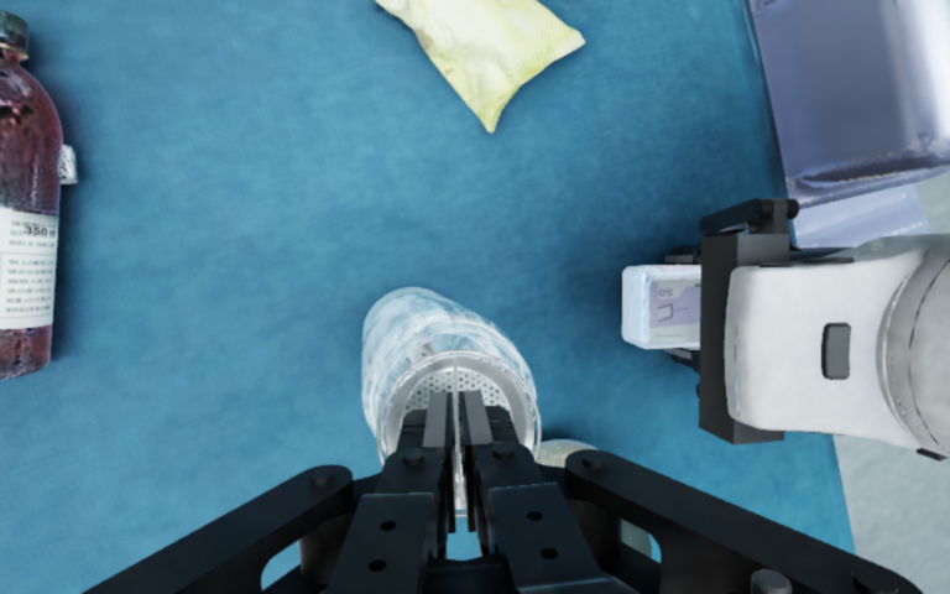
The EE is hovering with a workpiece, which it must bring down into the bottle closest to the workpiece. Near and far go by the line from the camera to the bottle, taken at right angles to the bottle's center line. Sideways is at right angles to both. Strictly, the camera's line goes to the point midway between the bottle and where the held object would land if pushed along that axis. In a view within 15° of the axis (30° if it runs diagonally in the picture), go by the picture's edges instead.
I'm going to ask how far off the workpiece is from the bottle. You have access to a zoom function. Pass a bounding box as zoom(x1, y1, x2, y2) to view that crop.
zoom(300, 294, 600, 594)
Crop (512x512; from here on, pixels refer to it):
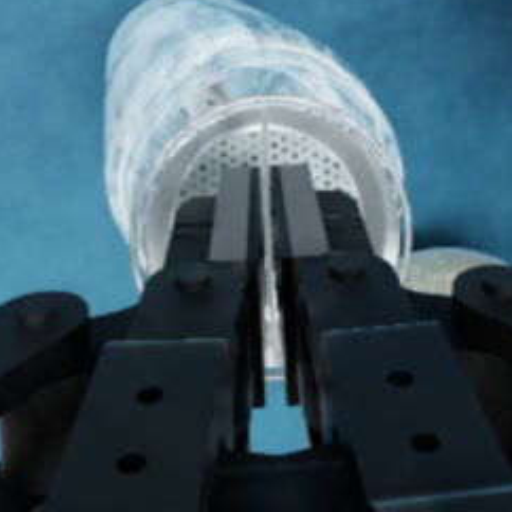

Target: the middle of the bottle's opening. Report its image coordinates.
(269, 195)

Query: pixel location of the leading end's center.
(267, 223)

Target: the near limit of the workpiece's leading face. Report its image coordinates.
(210, 125)

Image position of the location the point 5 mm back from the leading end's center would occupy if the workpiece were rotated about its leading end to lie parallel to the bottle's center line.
(272, 231)

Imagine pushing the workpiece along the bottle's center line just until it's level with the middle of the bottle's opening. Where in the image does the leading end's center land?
(257, 204)

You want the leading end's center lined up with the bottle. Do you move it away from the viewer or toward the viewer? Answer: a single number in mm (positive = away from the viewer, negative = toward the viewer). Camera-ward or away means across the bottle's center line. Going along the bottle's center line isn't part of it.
-0.2

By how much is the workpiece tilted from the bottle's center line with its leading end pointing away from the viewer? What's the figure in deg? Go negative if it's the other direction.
10

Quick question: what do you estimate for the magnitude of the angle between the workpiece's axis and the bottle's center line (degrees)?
10 degrees
